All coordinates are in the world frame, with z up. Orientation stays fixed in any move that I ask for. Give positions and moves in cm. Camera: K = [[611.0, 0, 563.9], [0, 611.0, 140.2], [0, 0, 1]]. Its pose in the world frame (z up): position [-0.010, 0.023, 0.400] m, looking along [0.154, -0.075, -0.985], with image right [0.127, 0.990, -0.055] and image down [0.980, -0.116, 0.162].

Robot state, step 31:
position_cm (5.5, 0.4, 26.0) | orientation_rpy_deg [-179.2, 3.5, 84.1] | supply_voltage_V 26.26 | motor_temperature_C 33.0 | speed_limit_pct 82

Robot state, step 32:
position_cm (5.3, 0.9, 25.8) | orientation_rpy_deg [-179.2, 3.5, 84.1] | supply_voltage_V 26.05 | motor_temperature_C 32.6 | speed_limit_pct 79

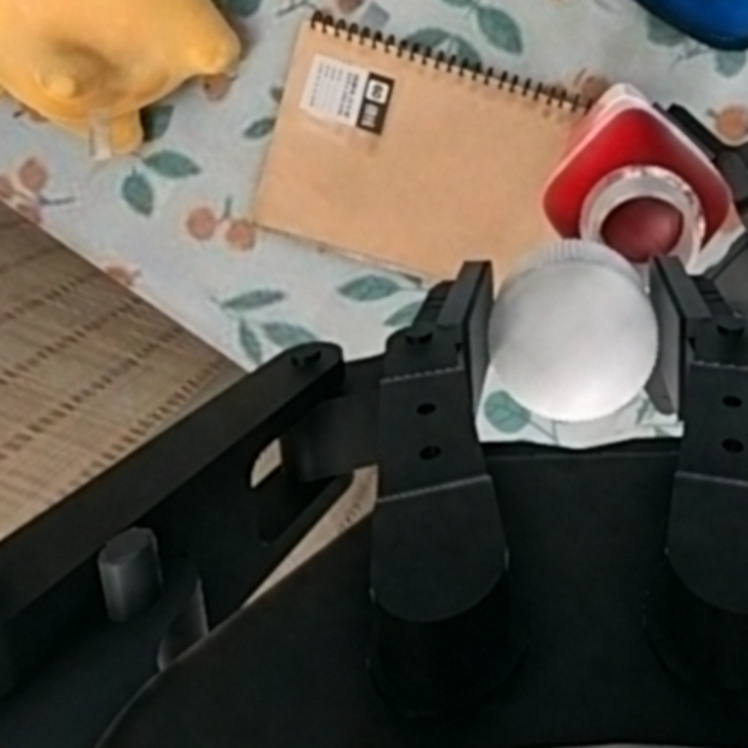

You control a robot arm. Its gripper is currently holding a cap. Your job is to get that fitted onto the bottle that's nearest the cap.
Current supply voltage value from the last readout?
26.05 V
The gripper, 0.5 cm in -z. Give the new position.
(5.3, 0.9, 25.3)
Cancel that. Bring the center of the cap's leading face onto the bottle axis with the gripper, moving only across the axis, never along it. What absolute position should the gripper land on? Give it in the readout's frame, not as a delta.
(4.6, 3.1, 25.8)
